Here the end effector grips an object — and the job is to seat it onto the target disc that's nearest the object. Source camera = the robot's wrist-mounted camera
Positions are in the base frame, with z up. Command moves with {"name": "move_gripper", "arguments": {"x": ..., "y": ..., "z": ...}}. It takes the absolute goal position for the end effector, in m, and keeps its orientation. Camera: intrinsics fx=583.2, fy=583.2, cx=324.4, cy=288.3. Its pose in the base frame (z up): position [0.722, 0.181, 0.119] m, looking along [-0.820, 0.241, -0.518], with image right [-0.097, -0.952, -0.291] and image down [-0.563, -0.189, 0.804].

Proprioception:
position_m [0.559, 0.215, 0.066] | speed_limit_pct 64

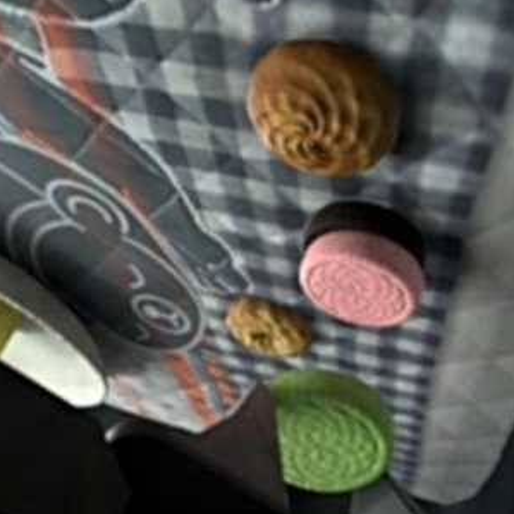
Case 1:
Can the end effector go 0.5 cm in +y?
{"name": "move_gripper", "arguments": {"x": 0.559, "y": 0.220, "z": 0.066}}
